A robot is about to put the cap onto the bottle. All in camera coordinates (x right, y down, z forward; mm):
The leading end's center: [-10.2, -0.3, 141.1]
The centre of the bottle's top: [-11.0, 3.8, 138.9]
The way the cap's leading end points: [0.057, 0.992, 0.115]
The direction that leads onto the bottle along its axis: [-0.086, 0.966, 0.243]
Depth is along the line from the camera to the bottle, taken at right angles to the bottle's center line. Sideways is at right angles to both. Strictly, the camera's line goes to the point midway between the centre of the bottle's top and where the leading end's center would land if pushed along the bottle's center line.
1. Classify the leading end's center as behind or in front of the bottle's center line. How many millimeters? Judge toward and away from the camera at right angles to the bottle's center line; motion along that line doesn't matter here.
3.1 mm behind
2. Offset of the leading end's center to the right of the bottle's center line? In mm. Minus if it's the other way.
0.7
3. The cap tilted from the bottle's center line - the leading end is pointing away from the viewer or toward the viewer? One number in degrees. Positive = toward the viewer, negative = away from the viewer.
8
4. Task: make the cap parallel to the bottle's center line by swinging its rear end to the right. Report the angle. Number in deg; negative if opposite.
8
